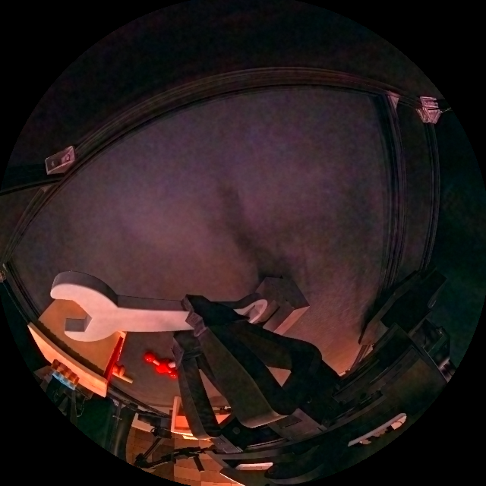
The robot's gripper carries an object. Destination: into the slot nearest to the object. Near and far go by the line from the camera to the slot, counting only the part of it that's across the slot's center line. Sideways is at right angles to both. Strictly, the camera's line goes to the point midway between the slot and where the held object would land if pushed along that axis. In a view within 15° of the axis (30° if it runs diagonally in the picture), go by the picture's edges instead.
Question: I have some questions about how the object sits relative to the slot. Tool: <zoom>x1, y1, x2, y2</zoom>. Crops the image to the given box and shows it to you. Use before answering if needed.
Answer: <zoom>80, 190, 310, 420</zoom>
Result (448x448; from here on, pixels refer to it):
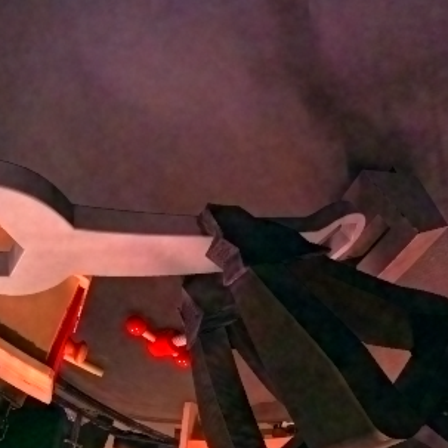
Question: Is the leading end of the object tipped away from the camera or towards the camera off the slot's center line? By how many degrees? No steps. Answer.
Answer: away, 3°
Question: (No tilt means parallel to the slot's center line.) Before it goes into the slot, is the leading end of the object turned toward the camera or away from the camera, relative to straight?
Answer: away
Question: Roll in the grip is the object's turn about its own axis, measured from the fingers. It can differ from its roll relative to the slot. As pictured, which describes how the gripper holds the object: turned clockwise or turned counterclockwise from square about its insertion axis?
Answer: It's held turned counterclockwise from square.
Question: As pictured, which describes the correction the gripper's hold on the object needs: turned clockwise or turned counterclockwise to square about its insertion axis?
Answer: It needs to be turned clockwise.
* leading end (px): [351, 233]
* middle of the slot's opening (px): [362, 246]
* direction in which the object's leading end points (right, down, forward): [0.64, 0.23, 0.73]
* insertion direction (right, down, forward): [0.69, 0.21, 0.69]
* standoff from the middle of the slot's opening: 7.3 mm
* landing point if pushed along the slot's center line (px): [360, 232]
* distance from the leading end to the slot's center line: 7.6 mm
